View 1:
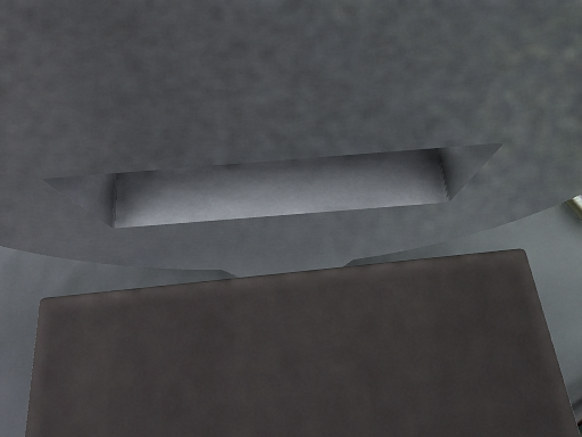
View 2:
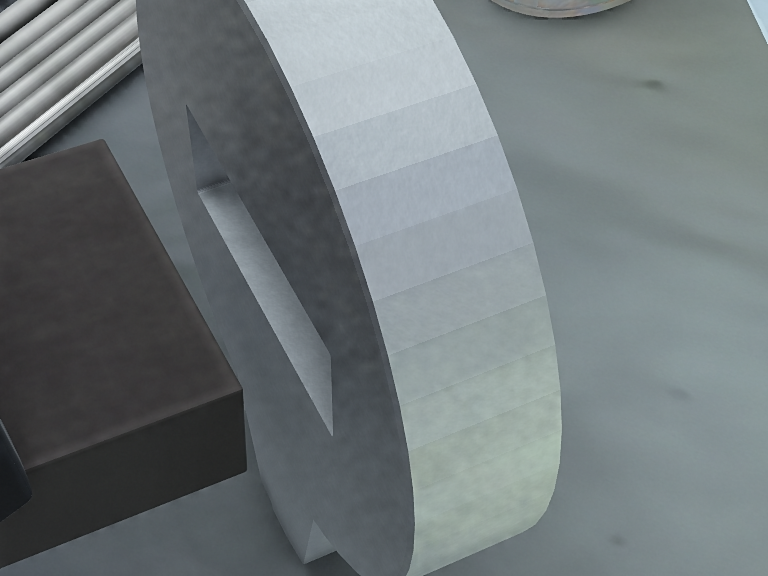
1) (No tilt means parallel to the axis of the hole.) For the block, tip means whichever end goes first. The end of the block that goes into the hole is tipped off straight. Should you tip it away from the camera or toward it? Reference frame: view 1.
toward
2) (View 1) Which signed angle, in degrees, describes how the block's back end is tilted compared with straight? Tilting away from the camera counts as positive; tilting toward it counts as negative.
-2°
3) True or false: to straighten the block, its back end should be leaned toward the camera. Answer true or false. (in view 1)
false
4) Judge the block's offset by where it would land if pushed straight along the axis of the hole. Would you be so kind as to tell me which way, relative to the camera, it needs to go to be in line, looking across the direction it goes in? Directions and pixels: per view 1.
Toward the camera
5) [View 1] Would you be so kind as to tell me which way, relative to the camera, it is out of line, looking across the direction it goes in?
Away from the camera
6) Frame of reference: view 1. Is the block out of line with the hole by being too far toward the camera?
No
